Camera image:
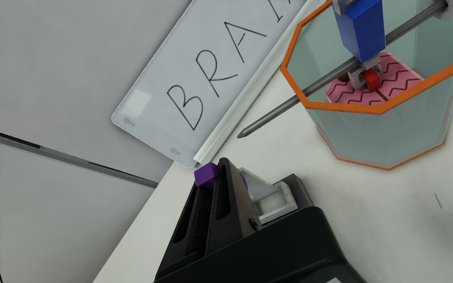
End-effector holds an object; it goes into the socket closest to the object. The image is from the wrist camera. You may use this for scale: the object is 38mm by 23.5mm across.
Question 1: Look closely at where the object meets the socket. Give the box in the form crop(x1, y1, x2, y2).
crop(180, 120, 340, 280)
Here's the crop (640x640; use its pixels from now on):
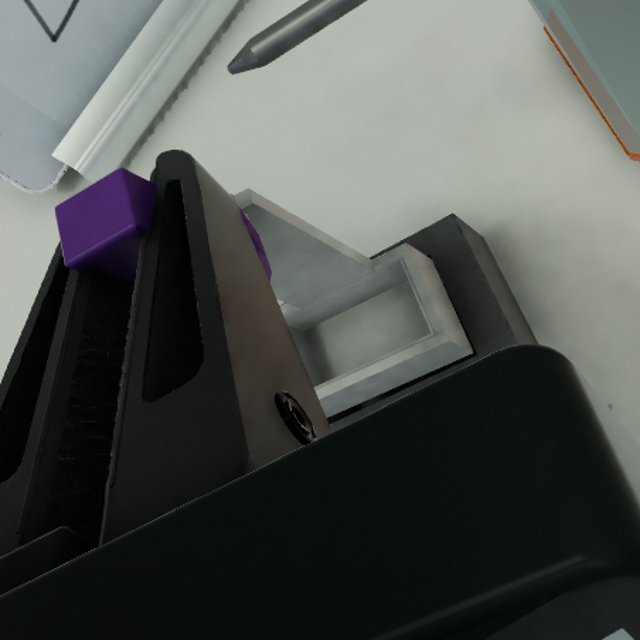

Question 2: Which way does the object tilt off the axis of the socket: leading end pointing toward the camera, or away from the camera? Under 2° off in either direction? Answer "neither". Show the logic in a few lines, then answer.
If it were straight, the object would be seen about 25° from end-on
It's seen about 24° from end-on
Its tail end leans 25 - 24 = 1° toward the camera, so its leading end points away from the camera
So: neither

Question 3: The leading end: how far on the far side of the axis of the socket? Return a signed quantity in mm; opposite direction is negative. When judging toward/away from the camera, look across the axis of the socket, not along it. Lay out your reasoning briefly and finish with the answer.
Leading end at (378, 338), socket at (376, 339)
Gap along the axis ≈ 2.8 mm
Pushed straight in, it lands at (383, 341)
Its miss has a component of 7.6 px toward the camera
Scale that way ≈ 4.04 px/mm
Offset = 7.6 / 4.04 = 1.9 mm
So: -1.9

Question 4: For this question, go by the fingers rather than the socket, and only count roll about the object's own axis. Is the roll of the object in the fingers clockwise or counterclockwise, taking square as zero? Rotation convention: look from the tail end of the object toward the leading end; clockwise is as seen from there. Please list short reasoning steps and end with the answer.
Across its leading end, its midline runs from (361, 293) to (397, 387)
Square in the fingers, that would run from (359, 294) to (399, 386)
So it's rolled about 2° clockwise
So: Clockwise

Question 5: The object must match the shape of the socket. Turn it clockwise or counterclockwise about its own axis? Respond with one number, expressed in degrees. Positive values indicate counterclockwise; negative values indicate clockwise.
1

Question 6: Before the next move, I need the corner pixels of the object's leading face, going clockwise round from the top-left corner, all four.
(294, 326), (431, 259), (474, 353), (325, 418)

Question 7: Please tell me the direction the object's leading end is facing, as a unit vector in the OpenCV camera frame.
[0.55, 0.37, 0.75]

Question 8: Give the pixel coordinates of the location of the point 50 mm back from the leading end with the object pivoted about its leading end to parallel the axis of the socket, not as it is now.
(272, 292)
